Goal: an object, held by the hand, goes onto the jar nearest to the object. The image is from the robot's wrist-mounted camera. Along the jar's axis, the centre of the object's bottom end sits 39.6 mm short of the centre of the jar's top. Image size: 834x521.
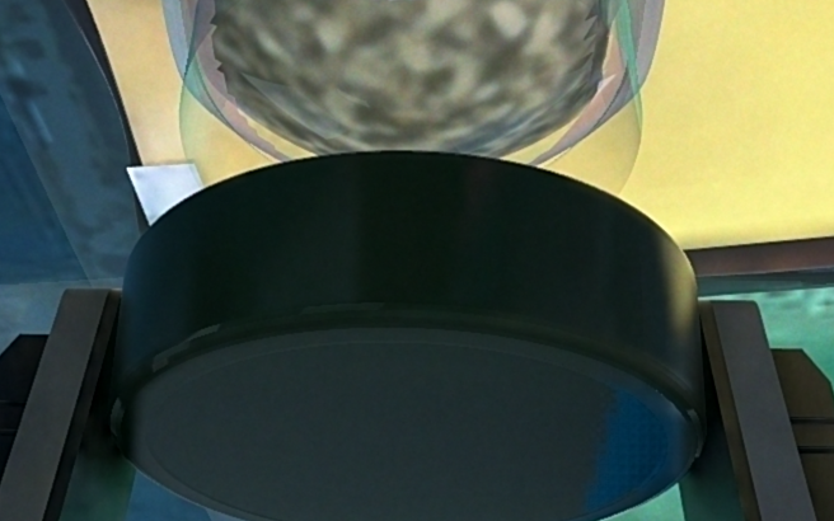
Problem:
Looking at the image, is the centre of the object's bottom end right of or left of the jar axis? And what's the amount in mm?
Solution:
0 mm

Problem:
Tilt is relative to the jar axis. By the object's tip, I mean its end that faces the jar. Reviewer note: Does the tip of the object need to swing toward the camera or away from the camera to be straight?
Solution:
The tip needs to swing 12° away from the camera.

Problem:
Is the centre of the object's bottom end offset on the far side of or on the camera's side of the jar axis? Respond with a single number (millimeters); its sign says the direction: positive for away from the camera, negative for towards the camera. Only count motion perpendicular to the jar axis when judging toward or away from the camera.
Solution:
0

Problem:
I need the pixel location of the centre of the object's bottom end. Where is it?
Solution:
(408, 307)

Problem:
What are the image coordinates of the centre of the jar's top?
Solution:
(409, 84)

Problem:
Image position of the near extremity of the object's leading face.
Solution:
(410, 145)

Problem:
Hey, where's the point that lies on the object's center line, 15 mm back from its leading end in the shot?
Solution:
(404, 427)

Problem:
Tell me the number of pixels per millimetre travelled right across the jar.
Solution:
7.4

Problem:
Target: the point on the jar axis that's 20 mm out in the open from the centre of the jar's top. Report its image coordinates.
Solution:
(408, 189)

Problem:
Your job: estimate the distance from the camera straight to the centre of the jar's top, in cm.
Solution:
18.3 cm

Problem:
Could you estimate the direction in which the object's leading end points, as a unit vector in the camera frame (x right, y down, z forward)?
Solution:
[0.04, -0.88, 0.48]

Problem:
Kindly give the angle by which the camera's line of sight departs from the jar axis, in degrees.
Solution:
40 degrees

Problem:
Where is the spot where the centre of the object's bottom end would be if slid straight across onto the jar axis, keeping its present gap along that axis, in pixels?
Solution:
(406, 309)
